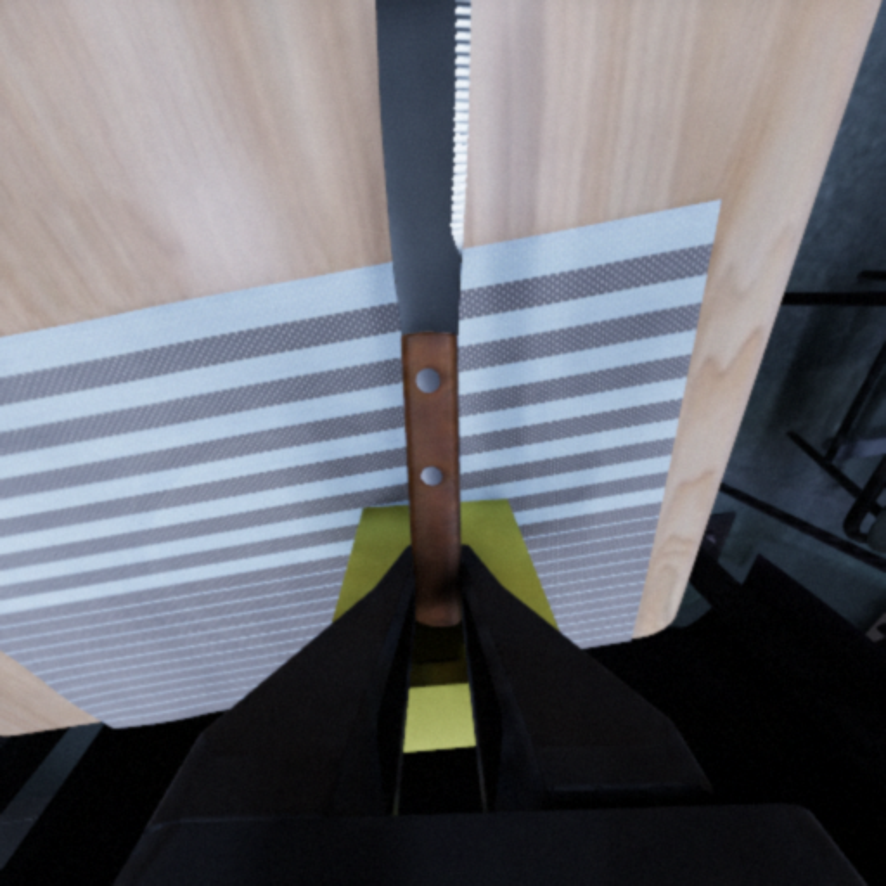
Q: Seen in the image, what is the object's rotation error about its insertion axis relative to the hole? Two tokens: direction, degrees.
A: clockwise 9
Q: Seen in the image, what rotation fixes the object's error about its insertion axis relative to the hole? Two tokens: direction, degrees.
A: anticlockwise 9
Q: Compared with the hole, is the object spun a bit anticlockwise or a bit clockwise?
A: clockwise
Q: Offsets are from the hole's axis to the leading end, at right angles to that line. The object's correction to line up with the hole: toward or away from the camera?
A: Toward
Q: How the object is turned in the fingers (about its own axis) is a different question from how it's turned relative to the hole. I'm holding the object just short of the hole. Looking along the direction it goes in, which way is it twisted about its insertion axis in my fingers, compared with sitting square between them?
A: Clockwise
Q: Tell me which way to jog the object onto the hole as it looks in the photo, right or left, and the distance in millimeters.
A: Left, 1.5 millimeters
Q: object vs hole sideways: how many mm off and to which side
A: 1.5 mm, right
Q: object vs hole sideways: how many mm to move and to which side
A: 1.5 mm, left
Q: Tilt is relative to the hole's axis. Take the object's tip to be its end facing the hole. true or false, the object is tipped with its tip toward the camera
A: true
